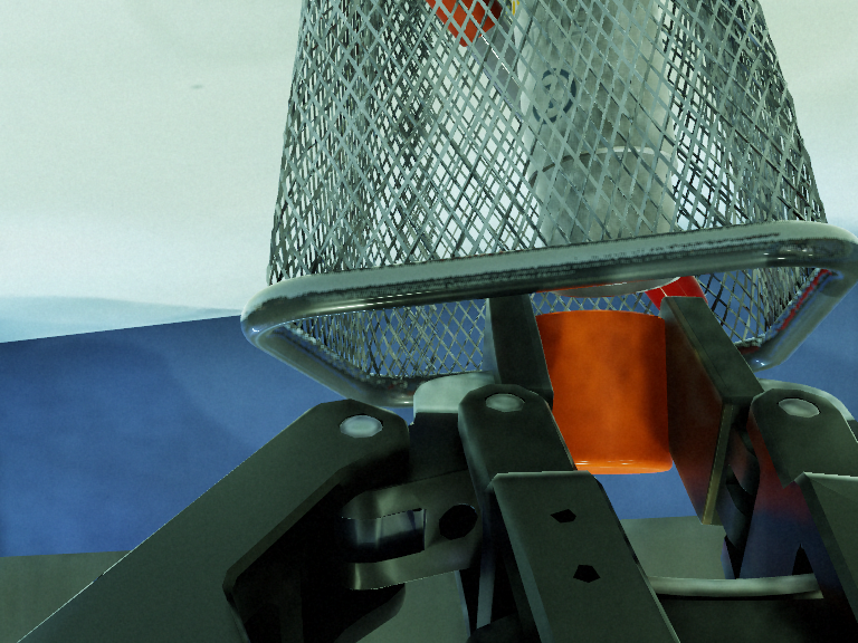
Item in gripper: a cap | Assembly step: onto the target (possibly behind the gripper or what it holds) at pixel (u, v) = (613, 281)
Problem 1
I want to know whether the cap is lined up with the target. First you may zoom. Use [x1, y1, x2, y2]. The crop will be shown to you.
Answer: [450, 210, 790, 550]
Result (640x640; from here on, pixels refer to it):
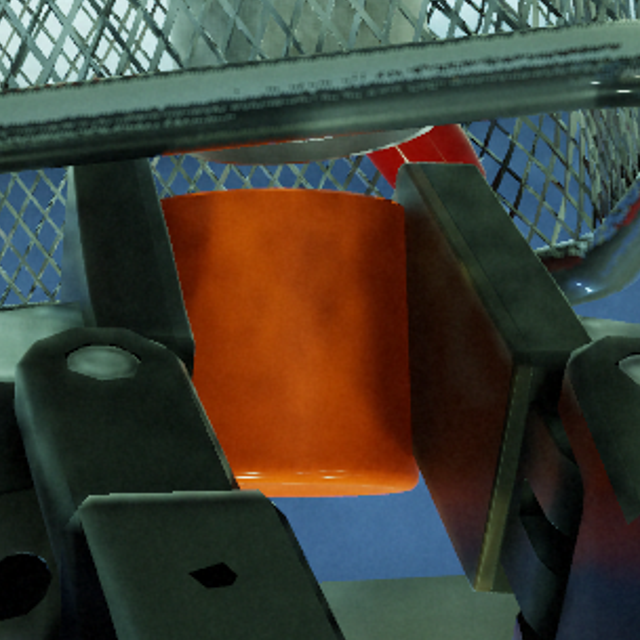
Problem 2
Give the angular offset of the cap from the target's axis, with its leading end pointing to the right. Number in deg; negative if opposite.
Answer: 5
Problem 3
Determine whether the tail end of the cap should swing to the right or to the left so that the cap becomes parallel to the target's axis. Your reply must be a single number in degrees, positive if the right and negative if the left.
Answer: 5
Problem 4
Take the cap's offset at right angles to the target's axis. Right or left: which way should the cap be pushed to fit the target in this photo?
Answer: It should be pushed to the right.
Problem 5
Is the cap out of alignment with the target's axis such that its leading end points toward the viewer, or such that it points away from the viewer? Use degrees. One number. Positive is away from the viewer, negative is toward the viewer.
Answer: -1
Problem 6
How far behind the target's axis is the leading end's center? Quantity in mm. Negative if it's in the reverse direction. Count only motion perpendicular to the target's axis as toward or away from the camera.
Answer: 1.9
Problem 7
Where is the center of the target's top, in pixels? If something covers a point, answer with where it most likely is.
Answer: [308, 133]
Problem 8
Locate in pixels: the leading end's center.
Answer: [261, 218]
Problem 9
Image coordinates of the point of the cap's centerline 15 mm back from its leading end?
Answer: [265, 378]
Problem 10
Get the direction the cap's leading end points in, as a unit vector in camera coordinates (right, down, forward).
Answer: [0.01, -0.98, 0.20]
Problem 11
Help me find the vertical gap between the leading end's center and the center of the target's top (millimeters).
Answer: 7.1 mm
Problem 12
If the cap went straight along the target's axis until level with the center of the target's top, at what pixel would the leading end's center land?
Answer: [253, 145]
